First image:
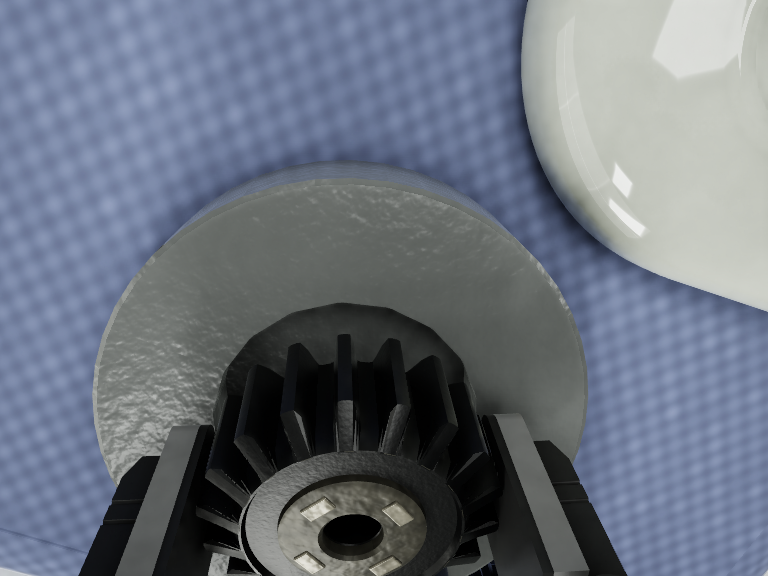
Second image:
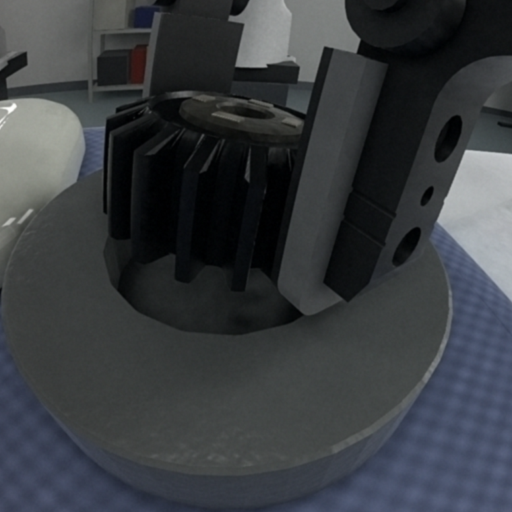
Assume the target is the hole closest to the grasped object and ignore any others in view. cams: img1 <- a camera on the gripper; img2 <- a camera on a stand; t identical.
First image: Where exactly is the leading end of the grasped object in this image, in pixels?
(350, 441)
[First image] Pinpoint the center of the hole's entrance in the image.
(347, 424)
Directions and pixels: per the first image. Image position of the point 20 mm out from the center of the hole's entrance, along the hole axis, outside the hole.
(347, 488)
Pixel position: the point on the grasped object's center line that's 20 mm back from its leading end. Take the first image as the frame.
(352, 525)
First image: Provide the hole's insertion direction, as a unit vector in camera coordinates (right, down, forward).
[-0.06, -0.35, 0.94]
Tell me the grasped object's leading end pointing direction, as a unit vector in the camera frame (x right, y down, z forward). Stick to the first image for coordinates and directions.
[-0.07, -0.49, 0.87]
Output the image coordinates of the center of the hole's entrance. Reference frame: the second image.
(225, 236)
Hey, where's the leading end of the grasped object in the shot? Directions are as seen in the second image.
(225, 214)
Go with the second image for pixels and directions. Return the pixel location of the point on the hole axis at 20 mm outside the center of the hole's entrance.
(228, 151)
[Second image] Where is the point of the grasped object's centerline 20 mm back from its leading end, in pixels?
(243, 123)
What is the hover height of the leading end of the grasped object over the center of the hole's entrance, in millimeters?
5.3 mm
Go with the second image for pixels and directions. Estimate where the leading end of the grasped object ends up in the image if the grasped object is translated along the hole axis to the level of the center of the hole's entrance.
(225, 234)
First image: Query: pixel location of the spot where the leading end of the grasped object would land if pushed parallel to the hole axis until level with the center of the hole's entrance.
(350, 426)
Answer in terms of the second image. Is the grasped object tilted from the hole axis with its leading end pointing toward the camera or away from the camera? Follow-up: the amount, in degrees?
Toward, 5.1 degrees
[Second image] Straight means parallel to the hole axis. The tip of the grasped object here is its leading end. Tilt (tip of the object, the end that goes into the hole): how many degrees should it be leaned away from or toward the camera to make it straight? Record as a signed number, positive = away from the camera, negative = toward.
5.1°
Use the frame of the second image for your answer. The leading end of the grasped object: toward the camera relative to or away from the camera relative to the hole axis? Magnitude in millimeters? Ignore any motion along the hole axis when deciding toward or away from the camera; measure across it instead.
Away, 0.7 mm
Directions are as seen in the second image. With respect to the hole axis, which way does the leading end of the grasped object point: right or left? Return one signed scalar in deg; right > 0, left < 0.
-7.3
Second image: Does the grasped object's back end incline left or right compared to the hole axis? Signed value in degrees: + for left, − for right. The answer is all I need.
-7.3
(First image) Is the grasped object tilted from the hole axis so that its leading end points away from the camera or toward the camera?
Toward
